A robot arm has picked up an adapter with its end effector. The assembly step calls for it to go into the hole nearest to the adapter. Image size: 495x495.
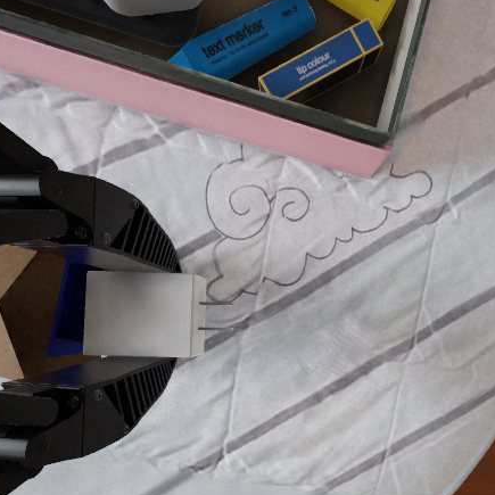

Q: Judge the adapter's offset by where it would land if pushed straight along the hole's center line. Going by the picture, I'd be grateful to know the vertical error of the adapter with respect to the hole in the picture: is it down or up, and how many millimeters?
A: Down, 1.8 mm
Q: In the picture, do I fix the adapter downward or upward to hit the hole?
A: Fix it upward in the picture.
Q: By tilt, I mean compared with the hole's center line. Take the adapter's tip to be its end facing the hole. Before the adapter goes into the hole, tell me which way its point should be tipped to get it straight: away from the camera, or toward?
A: Away
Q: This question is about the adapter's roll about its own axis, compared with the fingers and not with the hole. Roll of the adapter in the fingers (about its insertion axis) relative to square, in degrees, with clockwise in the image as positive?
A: 2°
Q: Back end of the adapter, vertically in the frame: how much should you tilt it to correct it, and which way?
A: 12°, down
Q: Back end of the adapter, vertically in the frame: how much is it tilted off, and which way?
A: 12°, up
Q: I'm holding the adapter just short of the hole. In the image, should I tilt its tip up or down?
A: Up
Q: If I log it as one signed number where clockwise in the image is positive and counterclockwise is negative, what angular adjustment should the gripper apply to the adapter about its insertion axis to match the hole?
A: -3°
